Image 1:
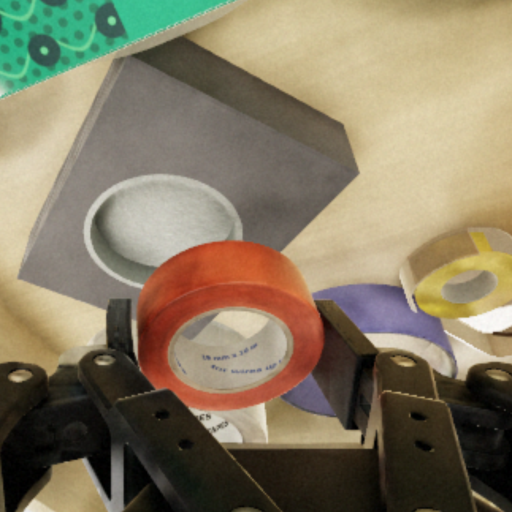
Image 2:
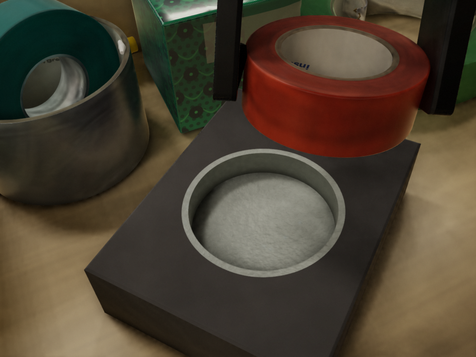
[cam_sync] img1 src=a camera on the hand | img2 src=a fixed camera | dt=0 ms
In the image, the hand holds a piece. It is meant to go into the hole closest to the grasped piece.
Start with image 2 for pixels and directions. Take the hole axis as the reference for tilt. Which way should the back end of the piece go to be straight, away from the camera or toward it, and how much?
Toward the camera, 9.0 degrees.
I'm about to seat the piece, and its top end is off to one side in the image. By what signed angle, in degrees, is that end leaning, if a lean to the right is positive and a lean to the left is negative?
3.6°
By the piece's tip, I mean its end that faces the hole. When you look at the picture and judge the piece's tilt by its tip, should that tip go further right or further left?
The tip should go further right.
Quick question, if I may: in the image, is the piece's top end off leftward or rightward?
It is off 3.6° rightward.
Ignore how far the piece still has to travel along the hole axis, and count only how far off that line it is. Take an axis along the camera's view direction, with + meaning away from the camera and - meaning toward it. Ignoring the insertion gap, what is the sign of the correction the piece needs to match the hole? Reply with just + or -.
-
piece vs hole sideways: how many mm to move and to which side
19 mm, left
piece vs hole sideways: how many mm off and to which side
19 mm, right
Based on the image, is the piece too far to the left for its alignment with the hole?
No
